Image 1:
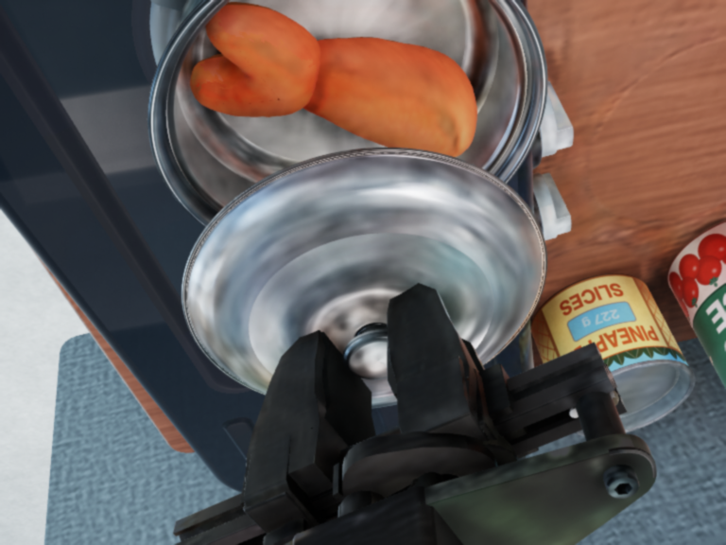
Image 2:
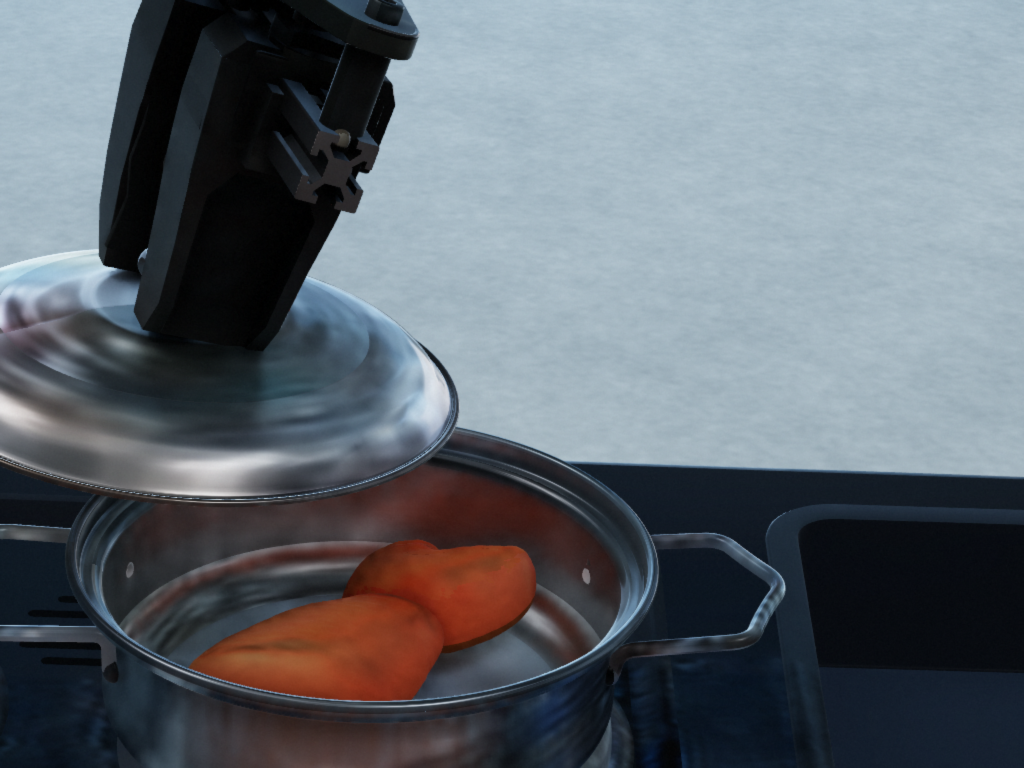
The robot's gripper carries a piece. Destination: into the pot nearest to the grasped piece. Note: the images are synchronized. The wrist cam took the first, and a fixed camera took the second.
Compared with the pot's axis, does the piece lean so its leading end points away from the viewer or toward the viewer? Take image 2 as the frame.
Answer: toward

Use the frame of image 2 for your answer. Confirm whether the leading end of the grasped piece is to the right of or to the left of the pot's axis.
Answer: left

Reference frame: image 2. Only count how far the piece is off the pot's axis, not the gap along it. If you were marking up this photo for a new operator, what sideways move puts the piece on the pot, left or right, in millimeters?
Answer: Right, 31.4 mm

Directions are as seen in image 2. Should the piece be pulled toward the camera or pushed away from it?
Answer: pulled

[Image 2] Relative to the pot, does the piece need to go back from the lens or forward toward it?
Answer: Forward toward the lens, 9.7 mm.

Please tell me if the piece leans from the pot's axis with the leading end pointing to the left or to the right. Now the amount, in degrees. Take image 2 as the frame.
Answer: left, 5°

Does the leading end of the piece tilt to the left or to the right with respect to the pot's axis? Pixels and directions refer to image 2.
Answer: left
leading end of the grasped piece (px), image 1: [366, 291]
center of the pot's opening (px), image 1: [353, 129]
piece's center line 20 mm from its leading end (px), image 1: [376, 350]
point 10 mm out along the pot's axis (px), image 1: [360, 155]
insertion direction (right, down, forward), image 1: [-0.17, -0.75, 0.64]
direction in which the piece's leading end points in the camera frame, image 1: [-0.12, -0.70, 0.70]
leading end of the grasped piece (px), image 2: [179, 384]
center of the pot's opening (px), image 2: [364, 550]
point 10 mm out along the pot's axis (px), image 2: [365, 498]
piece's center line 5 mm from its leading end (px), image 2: [181, 357]
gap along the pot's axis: 26.5 mm
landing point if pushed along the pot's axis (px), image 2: [180, 522]
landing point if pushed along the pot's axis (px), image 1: [350, 220]

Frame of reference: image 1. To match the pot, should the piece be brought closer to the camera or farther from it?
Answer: Closer

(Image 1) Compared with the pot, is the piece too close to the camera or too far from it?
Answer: Too far
